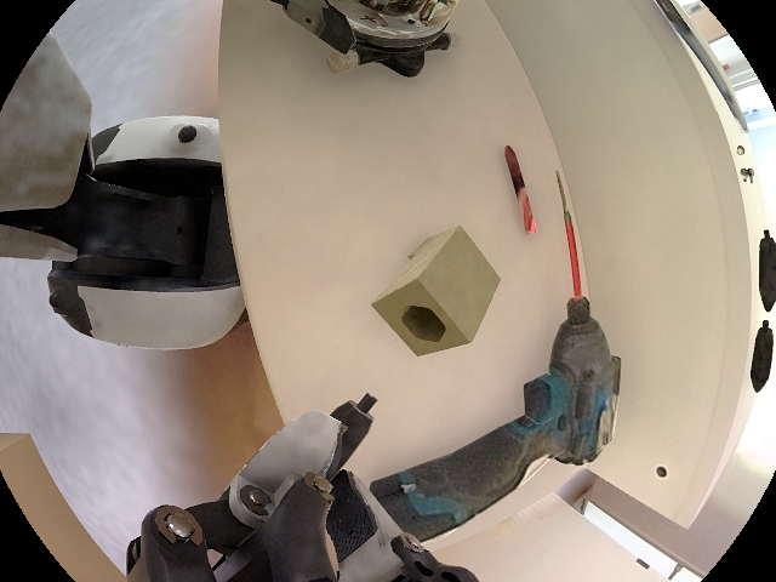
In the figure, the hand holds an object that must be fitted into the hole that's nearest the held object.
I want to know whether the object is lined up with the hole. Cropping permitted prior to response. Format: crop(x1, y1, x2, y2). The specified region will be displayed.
crop(300, 240, 490, 430)
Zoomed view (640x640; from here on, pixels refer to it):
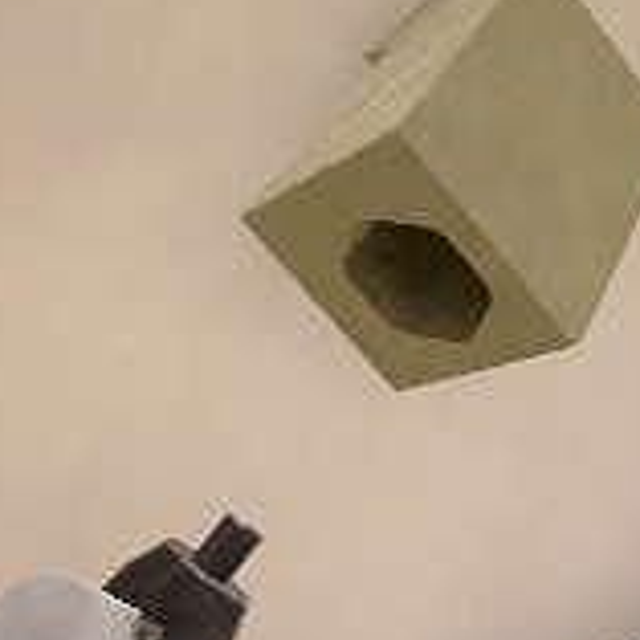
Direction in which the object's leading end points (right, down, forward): [0.61, -0.77, 0.18]
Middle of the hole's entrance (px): (415, 283)
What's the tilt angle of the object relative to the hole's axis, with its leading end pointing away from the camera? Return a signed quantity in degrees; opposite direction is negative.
-28
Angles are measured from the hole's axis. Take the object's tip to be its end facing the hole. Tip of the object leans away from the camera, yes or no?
No
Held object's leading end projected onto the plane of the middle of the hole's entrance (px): (388, 323)
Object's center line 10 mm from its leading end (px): (193, 589)
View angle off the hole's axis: 52°
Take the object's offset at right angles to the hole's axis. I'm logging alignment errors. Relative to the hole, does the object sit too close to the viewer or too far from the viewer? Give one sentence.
It sits too far from the viewer.
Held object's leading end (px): (245, 525)
